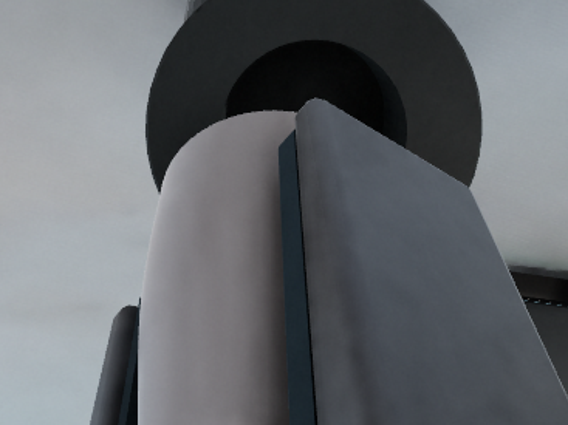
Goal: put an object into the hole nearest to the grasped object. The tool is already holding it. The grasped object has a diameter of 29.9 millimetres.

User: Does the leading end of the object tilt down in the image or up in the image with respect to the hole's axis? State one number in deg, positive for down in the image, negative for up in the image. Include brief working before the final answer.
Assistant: Leading end at x=272, y=203
30 mm back along its center line: x=275, y=400
If it were straight, that would be at x=278, y=290
The difference has a component of 123.6 px down in the image
At about 9.95 px/mm, that's 123.6 / 9.95 = 12.4 mm
Its back end leans asin(12.4 / 30) = 24° that way, so its leading end points up in the image
Answer: -24
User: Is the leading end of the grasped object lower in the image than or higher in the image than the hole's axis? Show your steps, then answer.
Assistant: Leading end at x=272, y=203, hole at x=313, y=133
Gap along the axis ≈ 25.0 mm
Pushed straight in, it lands at x=270, y=163
Its miss has a component of 30.1 px down in the image
Scale that way ≈ 5.92 px/mm
Offset = 30.1 / 5.92 = 5.1 mm
Answer: Lower
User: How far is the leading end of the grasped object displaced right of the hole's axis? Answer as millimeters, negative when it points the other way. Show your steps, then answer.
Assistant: Leading end at x=272, y=203, hole at x=313, y=133
Gap along the axis ≈ 25.0 mm
Pushed straight in, it lands at x=270, y=163
Its miss has a component of 42.9 px left
Scale that way ≈ 6.04 px/mm
Offset = 42.9 / 6.04 = 7.1 mm
Answer: -7.1
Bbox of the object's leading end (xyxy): [161, 108, 384, 282]
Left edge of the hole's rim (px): x=219, y=133
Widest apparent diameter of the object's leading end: 224 px
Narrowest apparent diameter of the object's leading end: 173 px
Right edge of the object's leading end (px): x=384, y=204
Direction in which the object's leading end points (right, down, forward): [0.02, -0.56, 0.83]
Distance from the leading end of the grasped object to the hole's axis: 8.7 mm
